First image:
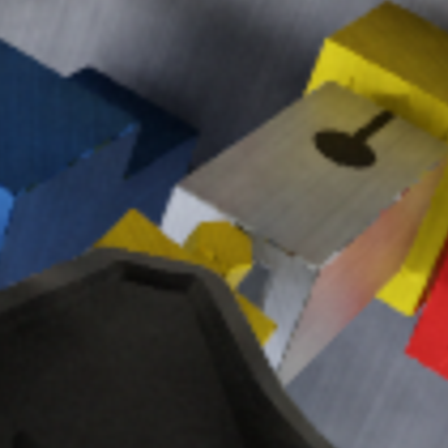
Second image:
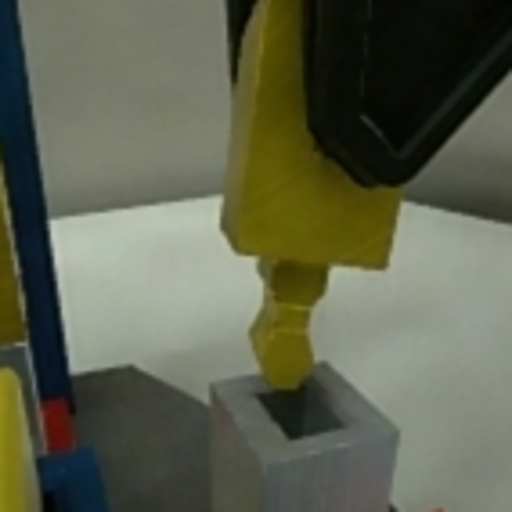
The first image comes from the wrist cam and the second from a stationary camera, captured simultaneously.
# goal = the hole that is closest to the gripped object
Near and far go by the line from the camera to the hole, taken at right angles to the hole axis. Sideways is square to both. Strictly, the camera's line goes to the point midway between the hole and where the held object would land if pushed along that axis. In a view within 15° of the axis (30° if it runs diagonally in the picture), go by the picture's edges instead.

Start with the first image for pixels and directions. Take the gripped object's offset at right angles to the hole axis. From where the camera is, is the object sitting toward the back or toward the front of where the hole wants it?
front
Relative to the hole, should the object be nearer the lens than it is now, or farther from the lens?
Farther
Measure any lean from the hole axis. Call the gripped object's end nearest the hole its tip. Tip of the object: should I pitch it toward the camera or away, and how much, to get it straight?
Toward, 8°
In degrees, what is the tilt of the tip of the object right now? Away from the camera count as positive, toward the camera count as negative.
+8°
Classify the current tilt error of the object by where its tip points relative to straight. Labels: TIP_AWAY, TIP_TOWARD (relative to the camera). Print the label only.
TIP_AWAY
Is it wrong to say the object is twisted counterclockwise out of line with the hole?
Yes
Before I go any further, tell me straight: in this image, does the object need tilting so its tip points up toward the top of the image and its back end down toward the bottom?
No
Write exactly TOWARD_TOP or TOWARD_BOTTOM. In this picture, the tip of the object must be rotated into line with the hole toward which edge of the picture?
TOWARD_BOTTOM
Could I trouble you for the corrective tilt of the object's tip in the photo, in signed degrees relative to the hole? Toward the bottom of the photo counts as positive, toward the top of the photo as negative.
+6°
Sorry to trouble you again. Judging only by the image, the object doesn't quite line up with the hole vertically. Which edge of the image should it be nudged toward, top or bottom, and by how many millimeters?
Bottom, 3.8 mm
